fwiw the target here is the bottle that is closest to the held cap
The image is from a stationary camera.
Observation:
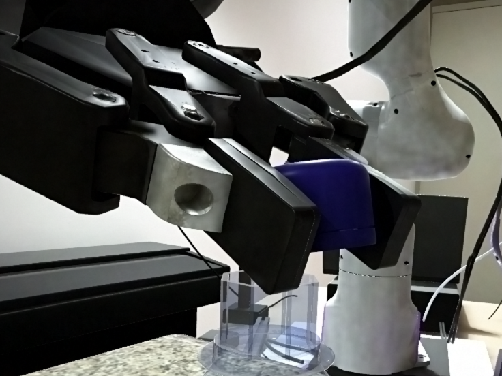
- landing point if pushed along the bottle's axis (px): (316, 275)
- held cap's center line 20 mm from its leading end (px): (308, 169)

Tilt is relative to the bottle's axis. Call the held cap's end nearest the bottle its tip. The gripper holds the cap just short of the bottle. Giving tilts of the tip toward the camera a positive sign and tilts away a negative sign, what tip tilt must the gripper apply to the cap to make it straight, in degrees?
-6°

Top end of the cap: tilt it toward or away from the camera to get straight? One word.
toward
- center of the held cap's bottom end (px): (318, 250)
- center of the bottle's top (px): (270, 277)

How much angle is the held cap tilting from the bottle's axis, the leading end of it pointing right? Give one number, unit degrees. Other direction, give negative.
9

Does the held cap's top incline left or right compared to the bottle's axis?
left

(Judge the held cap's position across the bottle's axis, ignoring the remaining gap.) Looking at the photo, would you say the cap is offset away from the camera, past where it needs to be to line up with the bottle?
Yes
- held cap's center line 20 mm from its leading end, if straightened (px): (322, 168)
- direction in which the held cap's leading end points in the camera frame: [0.12, 0.99, 0.04]
